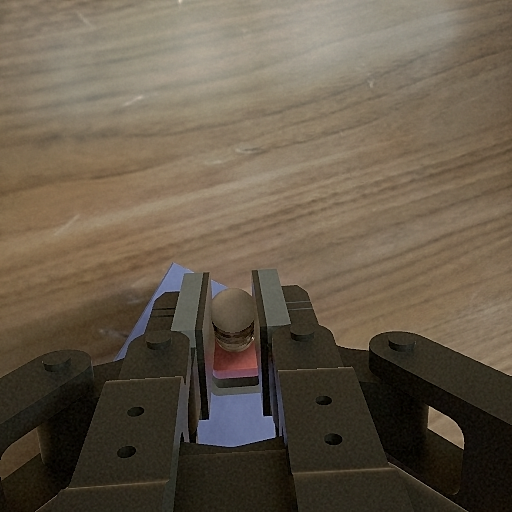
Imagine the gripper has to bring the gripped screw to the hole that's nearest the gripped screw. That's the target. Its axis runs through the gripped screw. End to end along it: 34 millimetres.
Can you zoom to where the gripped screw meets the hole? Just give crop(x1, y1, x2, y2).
crop(150, 280, 330, 460)
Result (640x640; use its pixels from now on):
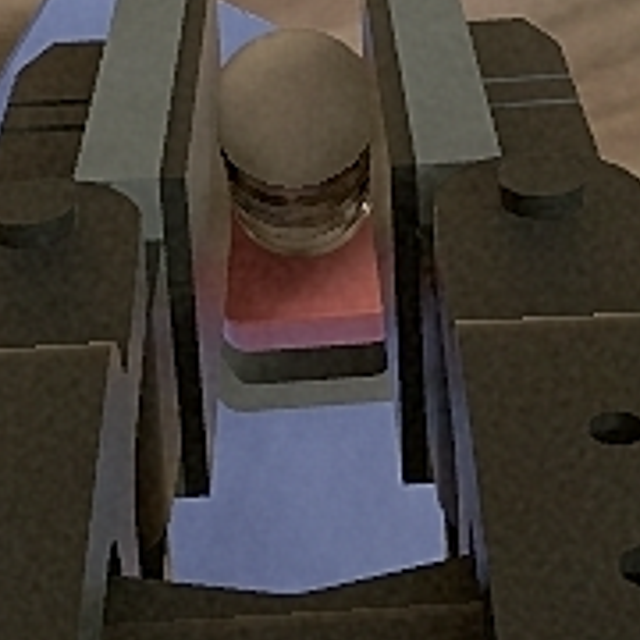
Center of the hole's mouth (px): (306, 258)
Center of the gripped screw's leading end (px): (303, 223)
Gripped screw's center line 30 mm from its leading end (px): (295, 117)
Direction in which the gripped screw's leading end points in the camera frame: [-0.01, 0.40, 0.92]
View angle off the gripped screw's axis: 15°
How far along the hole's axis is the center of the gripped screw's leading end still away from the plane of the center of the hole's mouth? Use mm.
Unclear when looking along the axis: roughly 12 to 33 mm. A look from the side would help.
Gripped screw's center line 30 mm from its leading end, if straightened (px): (290, 112)
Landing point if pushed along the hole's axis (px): (310, 278)
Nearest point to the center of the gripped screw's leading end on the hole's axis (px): (299, 202)
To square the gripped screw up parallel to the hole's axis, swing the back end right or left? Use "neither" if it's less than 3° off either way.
neither
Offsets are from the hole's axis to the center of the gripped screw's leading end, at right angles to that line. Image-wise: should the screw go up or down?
Up
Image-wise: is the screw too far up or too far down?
Too far down
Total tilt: 1°
